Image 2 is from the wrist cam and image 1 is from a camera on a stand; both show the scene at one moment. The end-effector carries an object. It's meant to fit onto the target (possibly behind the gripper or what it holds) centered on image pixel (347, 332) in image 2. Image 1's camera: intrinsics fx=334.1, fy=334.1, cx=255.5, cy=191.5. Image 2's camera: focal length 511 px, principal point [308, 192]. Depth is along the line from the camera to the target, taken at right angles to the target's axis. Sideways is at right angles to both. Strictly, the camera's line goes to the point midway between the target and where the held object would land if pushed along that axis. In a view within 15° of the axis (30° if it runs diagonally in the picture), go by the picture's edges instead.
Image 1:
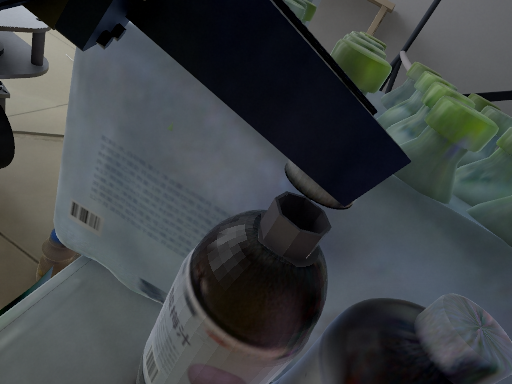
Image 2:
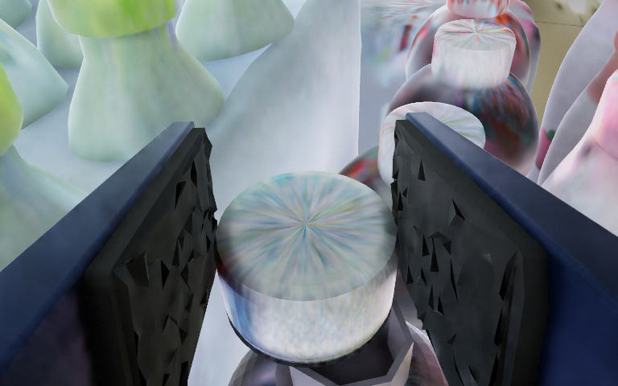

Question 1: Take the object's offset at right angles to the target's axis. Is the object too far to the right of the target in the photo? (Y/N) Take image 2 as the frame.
N

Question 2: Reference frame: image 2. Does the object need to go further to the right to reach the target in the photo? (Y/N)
Y

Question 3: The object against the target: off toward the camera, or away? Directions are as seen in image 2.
away

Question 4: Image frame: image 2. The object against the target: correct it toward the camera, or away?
toward the camera
